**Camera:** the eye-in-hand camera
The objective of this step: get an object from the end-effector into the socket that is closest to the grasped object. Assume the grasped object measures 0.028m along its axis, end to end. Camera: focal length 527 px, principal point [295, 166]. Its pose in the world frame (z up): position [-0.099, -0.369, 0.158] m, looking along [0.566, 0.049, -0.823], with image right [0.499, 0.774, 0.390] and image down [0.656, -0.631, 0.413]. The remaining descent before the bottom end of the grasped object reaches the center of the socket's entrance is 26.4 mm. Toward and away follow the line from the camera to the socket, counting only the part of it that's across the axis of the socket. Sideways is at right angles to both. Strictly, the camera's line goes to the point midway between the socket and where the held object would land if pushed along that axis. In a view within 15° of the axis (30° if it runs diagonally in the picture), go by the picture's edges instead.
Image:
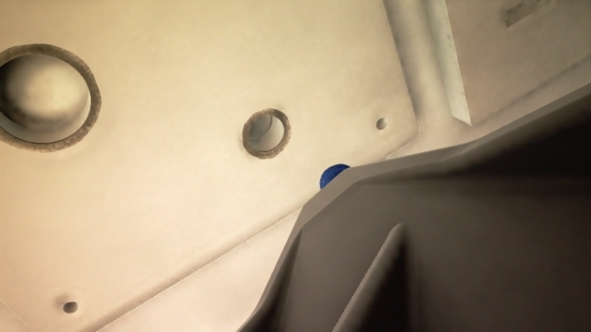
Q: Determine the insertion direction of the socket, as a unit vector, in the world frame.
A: [0.00, 0.00, -1.00]

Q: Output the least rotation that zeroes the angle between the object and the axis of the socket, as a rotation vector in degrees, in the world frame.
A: [-8, 17, 0]

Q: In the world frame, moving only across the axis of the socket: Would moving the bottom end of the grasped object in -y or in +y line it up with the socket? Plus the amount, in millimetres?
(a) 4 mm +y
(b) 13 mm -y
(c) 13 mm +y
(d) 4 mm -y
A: d

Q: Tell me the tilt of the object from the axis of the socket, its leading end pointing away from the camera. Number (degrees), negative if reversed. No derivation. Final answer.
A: +17

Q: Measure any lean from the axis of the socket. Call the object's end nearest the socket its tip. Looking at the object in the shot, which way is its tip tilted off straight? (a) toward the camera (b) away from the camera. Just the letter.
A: b

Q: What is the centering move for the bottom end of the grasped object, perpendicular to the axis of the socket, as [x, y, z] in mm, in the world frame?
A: [-4.2, -4.4, 0.0]

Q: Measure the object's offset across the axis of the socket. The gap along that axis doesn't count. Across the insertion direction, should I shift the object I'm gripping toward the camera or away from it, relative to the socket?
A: I should shift it toward the camera.

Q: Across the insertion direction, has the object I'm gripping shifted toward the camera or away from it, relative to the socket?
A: It has shifted away from the camera.

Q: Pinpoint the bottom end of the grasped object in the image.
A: [338, 181]

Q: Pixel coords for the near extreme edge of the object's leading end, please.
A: [325, 167]

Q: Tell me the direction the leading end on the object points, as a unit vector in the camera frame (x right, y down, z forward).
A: [-0.12, -0.29, 0.95]

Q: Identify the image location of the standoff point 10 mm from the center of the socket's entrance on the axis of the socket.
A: [282, 150]

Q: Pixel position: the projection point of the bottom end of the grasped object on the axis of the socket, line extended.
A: [312, 182]

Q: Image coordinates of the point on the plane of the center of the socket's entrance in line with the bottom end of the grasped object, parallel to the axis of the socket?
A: [289, 134]

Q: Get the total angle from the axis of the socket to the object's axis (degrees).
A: 18 degrees
